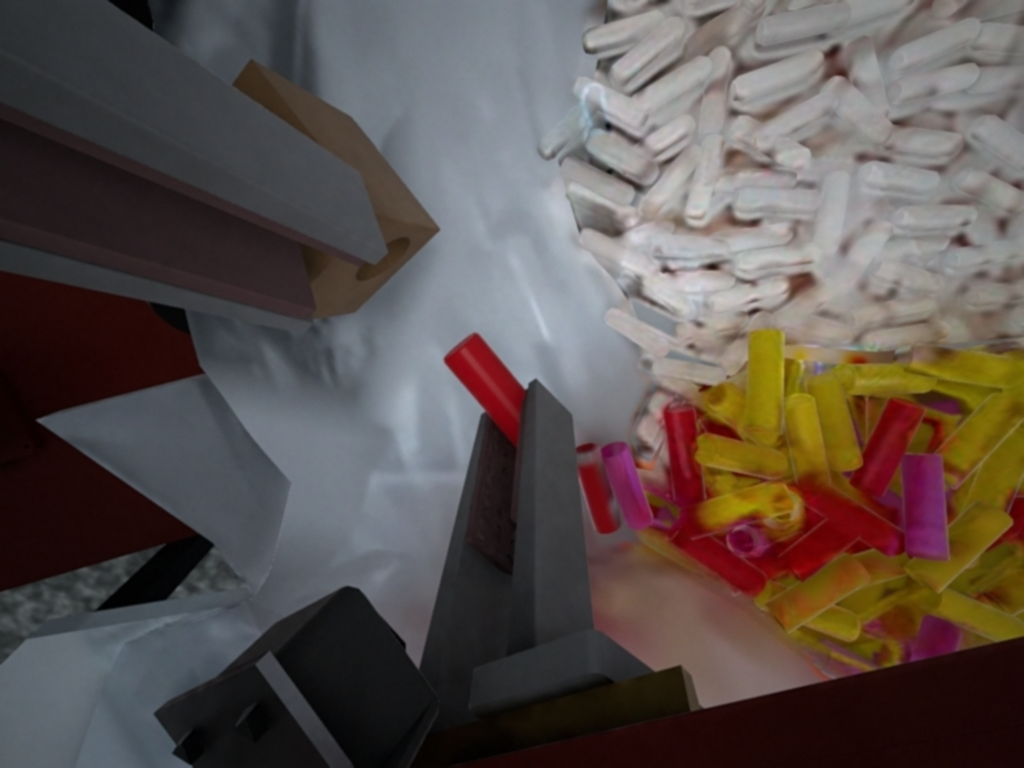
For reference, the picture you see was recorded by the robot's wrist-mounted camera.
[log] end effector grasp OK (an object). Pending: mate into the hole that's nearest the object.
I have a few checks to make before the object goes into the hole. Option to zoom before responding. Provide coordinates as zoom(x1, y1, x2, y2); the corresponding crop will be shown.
zoom(260, 190, 540, 470)
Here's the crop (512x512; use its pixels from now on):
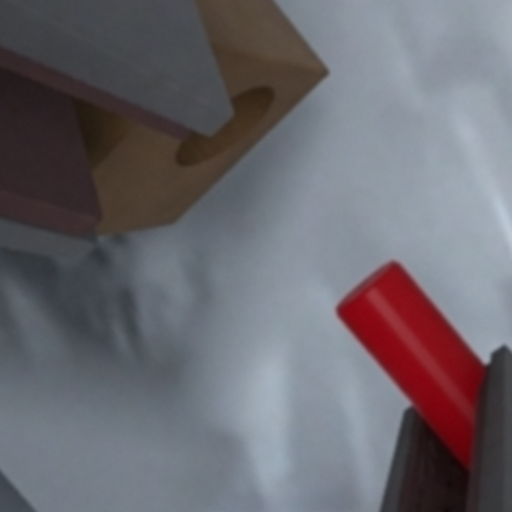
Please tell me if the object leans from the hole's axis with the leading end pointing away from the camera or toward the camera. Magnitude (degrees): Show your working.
If it were straight, the object would be seen about 85° from end-on
It's seen about 96° from end-on
Its tail end leans 96 - 85 = 11° away from the camera, so its leading end points toward the camera
So: toward, 11°
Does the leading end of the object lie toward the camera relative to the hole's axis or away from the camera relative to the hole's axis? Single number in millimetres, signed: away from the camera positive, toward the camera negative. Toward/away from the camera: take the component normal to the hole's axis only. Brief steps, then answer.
Leading end at (364, 284), hole at (225, 127)
Gap along the axis ≈ 33.2 mm
Pushed straight in, it lands at (246, 137)
Its miss has a component of 21.1 px away from the camera
Scale that way ≈ 1.83 px/mm
Offset = 21.1 / 1.83 = 11.5 mm
So: 11.5
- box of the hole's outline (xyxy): [174, 85, 274, 166]
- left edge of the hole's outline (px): (177, 164)
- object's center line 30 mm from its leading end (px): (467, 406)
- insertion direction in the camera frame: [-0.62, -0.78, -0.05]
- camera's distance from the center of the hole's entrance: 15.2 cm
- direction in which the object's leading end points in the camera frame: [-0.62, -0.75, -0.24]
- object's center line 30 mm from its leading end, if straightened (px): (468, 414)
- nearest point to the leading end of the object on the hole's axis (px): (353, 285)
